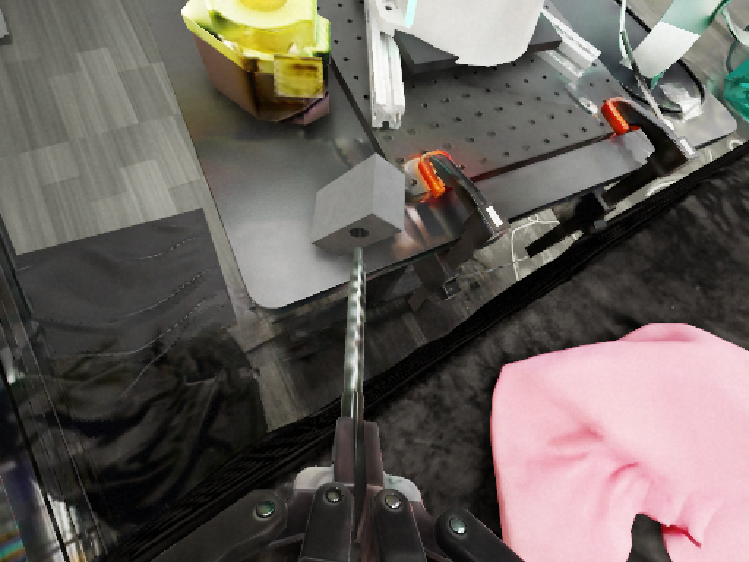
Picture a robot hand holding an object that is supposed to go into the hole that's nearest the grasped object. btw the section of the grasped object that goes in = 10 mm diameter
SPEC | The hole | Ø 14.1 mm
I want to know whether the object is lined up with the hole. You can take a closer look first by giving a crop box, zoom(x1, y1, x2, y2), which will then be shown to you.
zoom(290, 170, 440, 320)
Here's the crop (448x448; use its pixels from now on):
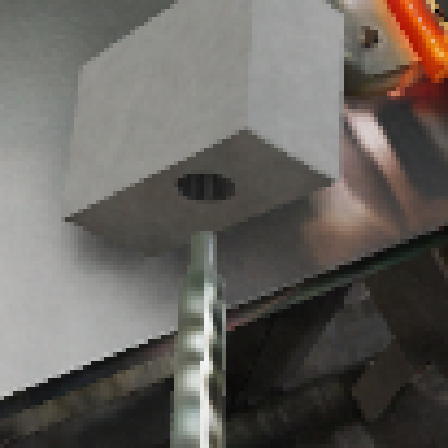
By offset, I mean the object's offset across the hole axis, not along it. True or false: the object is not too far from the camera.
True
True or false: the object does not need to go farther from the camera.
False
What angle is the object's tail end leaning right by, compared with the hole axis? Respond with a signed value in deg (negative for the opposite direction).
2
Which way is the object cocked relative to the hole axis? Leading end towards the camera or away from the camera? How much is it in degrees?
away, 15°
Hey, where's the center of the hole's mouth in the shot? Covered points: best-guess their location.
[206, 187]
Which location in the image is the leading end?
[204, 239]
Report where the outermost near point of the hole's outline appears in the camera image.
[207, 172]
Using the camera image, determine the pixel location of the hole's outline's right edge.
[236, 190]
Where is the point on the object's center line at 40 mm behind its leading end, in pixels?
[198, 392]
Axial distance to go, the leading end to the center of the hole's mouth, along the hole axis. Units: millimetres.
14.9 mm
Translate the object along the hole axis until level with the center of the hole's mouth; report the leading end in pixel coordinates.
[208, 180]
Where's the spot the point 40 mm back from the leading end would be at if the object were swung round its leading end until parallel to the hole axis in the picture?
[191, 412]
